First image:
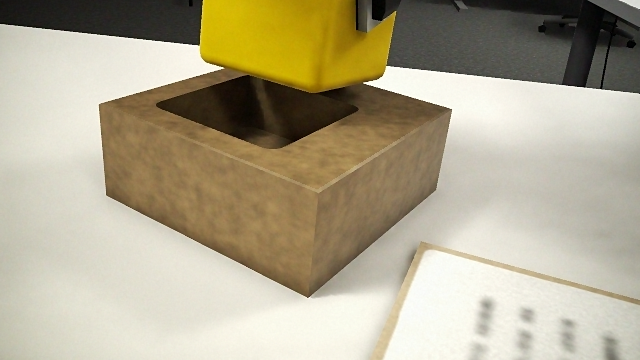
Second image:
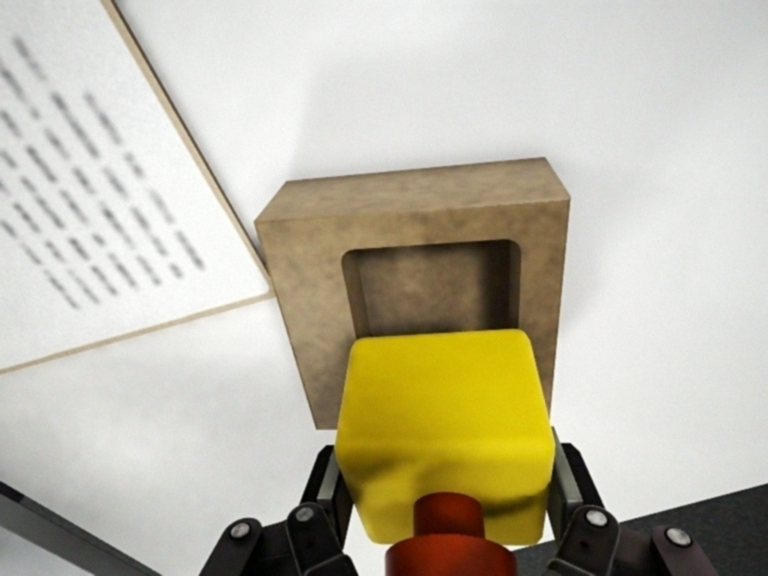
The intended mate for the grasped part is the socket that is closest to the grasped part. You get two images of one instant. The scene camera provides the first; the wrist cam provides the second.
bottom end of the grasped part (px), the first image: (294, 72)
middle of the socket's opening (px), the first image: (260, 106)
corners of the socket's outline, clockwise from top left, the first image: (149, 104), (251, 73), (363, 108), (273, 151)
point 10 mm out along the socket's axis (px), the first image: (261, 86)
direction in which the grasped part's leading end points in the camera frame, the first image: [-0.14, 0.92, 0.36]
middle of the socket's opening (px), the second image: (433, 318)
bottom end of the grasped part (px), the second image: (442, 383)
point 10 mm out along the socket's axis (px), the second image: (433, 332)
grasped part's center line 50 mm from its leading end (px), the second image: (447, 494)
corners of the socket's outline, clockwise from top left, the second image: (338, 250), (521, 237), (516, 377), (364, 380)
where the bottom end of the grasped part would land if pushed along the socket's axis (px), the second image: (442, 367)
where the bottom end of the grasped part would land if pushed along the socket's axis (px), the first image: (292, 91)

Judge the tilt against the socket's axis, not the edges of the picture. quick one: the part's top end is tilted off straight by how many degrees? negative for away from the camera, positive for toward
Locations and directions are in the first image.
-6°

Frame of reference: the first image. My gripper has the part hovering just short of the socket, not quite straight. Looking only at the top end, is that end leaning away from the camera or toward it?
Away from the camera.

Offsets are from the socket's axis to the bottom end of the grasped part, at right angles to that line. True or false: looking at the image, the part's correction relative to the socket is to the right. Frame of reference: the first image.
False

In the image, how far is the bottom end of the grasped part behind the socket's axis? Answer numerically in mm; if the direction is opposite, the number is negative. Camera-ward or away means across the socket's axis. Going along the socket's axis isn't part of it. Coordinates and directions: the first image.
24.1

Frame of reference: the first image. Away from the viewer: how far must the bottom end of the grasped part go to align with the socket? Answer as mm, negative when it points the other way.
-24.1

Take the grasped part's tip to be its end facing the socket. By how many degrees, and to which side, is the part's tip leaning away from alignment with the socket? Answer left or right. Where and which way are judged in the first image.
3 degrees, left

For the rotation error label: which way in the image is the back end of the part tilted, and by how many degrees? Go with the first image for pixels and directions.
Right, 3°

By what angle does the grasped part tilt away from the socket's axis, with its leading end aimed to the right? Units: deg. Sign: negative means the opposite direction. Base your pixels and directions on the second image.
-1

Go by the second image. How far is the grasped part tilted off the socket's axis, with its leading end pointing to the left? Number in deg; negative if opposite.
1
